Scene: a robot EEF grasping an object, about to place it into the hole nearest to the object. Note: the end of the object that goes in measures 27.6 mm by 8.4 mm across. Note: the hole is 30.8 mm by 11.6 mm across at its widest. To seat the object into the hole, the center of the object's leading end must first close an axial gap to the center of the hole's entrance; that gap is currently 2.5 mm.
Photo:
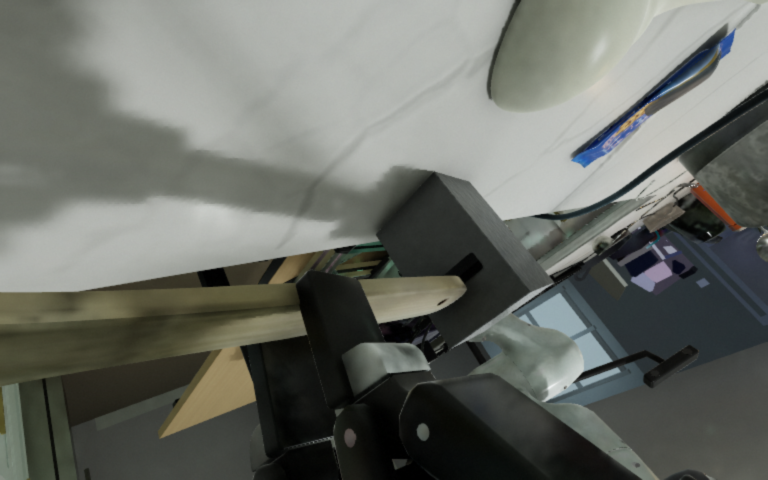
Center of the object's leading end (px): (453, 294)
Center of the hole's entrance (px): (458, 275)
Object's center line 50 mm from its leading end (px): (410, 297)
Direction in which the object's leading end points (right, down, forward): [0.56, 0.09, 0.82]
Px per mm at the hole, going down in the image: 1.7
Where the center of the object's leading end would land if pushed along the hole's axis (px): (455, 293)
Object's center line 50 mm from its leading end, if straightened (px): (404, 307)
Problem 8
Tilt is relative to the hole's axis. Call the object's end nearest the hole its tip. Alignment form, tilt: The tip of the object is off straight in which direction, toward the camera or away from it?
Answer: The tip is off straight by 5° away from the camera.
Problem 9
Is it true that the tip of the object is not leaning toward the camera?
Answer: Yes
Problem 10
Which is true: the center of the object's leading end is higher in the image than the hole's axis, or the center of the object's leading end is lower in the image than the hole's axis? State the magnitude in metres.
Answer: Lower, 0.0100 m
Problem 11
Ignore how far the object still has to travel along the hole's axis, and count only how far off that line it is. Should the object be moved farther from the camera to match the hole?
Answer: No
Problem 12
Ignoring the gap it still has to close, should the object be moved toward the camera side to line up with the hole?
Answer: Yes
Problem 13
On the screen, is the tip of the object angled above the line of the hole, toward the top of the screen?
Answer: No
